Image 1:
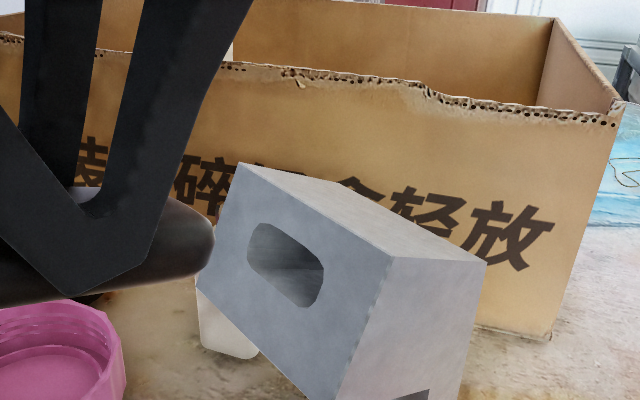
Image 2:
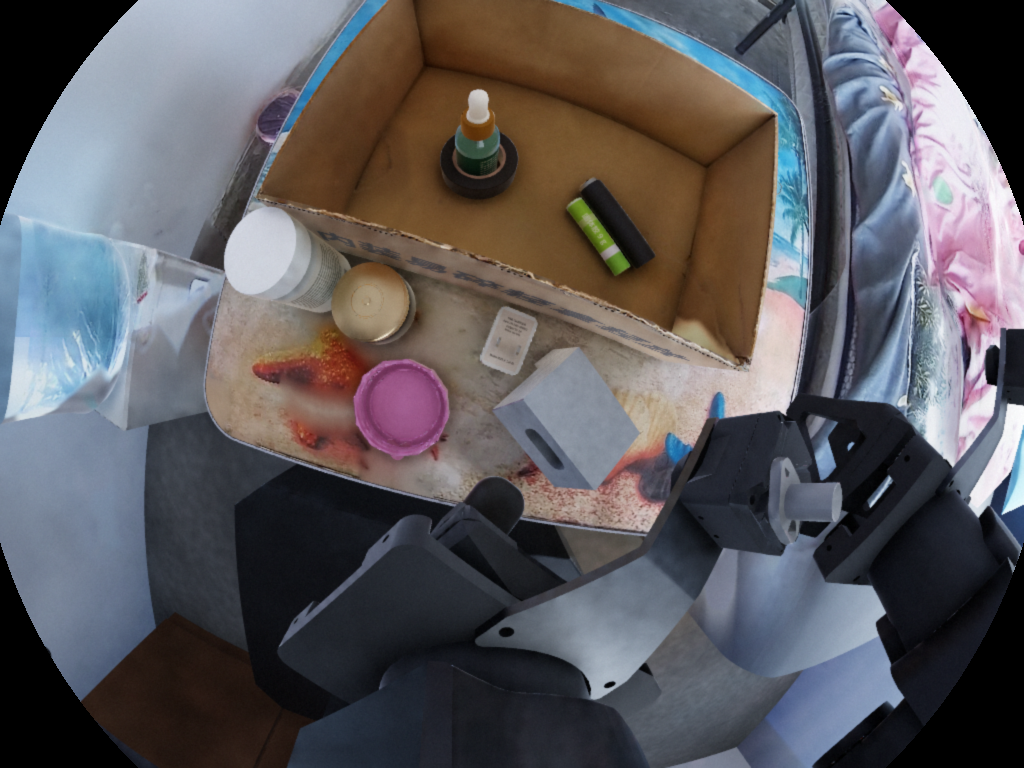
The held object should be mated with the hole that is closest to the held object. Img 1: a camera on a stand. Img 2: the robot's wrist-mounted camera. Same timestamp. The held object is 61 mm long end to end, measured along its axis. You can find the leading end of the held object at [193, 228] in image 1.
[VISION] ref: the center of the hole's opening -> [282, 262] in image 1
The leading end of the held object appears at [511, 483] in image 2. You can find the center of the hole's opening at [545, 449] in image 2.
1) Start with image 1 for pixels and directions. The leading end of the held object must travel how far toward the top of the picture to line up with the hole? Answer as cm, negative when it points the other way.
-0.70
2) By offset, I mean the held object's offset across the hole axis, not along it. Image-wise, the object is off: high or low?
High
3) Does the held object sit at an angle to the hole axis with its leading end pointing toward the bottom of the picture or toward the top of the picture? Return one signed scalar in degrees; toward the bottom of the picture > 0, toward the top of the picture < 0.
-7
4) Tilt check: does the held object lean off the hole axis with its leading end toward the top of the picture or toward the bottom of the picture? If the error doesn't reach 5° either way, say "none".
Up
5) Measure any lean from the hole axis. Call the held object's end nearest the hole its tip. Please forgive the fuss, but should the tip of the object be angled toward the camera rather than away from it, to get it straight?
Yes
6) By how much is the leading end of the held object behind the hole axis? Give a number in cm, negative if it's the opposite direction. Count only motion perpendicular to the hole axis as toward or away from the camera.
-0.03
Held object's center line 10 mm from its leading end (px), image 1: [157, 231]
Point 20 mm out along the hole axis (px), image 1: [223, 260]
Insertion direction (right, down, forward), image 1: [0.67, 0.11, 0.73]
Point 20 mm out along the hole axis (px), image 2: [521, 474]
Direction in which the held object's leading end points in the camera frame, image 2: [0.58, -0.73, 0.37]
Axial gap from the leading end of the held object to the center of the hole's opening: 2.96 cm
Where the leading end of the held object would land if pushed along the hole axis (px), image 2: [548, 446]
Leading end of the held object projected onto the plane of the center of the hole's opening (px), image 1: [285, 236]
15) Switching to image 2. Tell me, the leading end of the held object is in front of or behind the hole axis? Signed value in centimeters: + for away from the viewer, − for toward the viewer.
-0.70
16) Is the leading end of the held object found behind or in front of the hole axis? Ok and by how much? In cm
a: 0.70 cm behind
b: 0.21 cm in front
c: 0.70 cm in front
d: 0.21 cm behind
c
